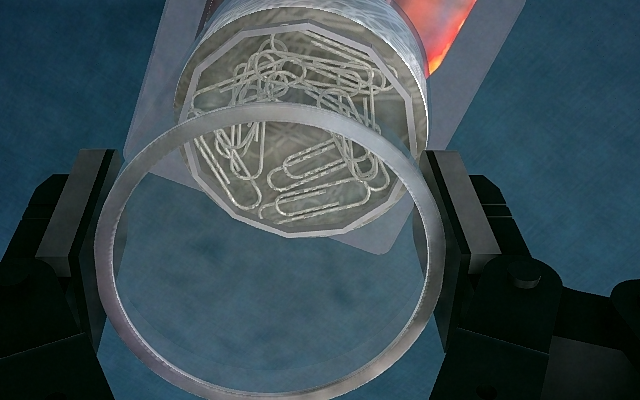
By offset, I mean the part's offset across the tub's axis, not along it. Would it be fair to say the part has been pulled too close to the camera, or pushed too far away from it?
pushed

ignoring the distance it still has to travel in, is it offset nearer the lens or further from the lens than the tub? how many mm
further from the lens, 2.8 mm

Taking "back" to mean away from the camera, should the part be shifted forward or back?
forward

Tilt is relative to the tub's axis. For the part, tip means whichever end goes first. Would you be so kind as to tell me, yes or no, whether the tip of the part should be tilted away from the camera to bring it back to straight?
No

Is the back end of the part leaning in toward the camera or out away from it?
toward

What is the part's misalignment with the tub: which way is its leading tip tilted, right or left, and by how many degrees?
Left, 7 degrees
